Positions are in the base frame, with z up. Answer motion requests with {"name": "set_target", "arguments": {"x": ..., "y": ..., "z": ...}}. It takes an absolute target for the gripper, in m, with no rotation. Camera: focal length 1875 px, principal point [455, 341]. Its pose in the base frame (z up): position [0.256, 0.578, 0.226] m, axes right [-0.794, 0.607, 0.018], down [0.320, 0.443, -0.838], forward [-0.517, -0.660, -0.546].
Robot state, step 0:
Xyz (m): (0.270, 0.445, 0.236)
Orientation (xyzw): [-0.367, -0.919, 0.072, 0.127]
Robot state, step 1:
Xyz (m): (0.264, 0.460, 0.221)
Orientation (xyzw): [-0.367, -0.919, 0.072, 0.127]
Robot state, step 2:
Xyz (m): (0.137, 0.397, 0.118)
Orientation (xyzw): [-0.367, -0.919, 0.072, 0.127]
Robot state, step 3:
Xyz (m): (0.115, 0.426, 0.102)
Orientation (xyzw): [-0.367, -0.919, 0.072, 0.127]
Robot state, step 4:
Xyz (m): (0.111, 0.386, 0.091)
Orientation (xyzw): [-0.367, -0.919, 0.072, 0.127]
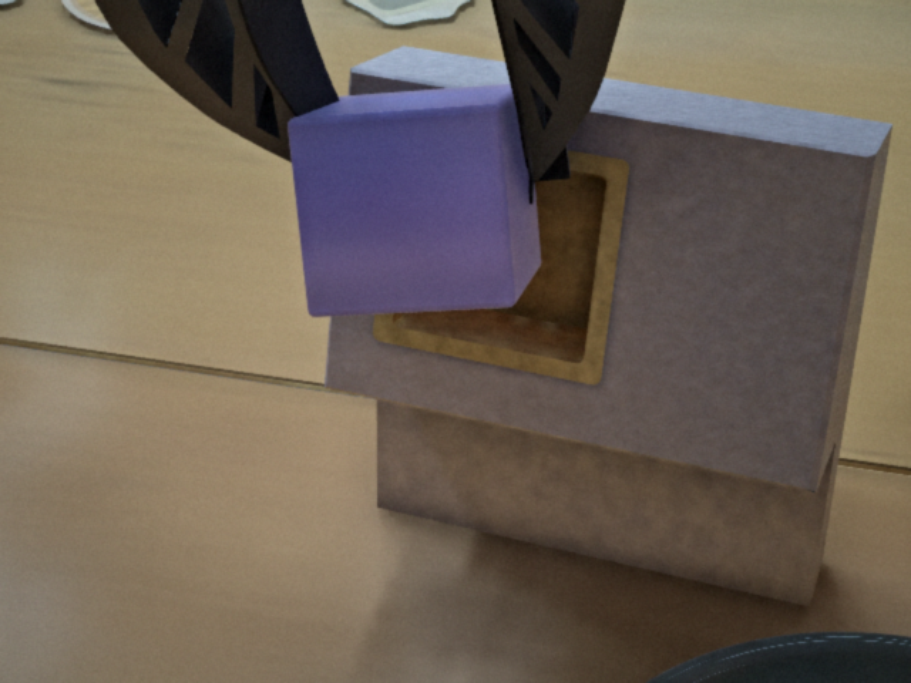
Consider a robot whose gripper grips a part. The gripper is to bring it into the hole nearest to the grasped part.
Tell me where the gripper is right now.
(0.111, 0.386, 0.091)
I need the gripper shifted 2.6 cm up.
{"name": "set_target", "arguments": {"x": 0.111, "y": 0.386, "z": 0.117}}
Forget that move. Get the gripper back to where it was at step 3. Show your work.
Now at (0.111, 0.386, 0.091)
Move by (0.004, 0.040, 0.011)
x: 0.111 + 0.004 = 0.115
y: 0.386 + 0.040 = 0.426
z: 0.091 + 0.011 = 0.102
Answer: {"name": "set_target", "arguments": {"x": 0.115, "y": 0.426, "z": 0.102}}
